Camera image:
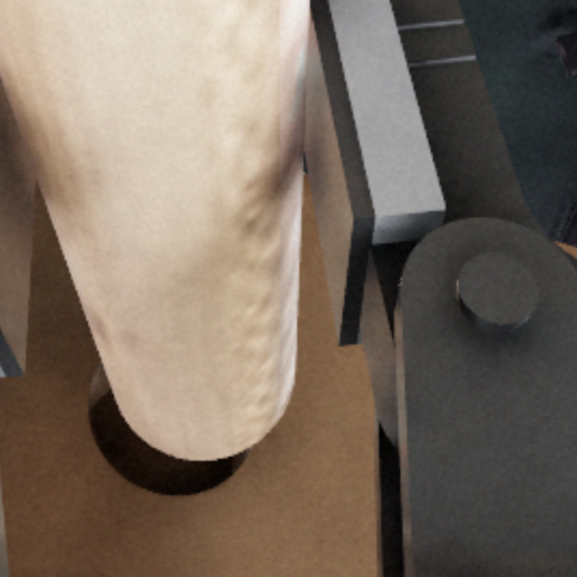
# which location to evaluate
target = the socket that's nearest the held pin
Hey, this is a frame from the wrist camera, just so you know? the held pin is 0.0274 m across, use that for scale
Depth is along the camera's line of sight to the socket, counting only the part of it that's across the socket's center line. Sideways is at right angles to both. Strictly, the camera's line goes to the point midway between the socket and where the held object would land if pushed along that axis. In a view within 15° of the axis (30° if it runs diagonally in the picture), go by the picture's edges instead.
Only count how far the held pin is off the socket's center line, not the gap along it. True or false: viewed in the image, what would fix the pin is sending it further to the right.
False

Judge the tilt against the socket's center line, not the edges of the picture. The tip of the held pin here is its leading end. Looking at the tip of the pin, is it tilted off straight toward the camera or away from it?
Away

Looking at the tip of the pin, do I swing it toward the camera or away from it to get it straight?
Toward

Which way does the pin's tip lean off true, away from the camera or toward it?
Away

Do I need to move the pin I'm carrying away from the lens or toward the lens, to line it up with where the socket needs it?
I need to move it away from the lens.

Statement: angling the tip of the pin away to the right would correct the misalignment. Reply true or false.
false

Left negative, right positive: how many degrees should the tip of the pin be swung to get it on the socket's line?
-11°
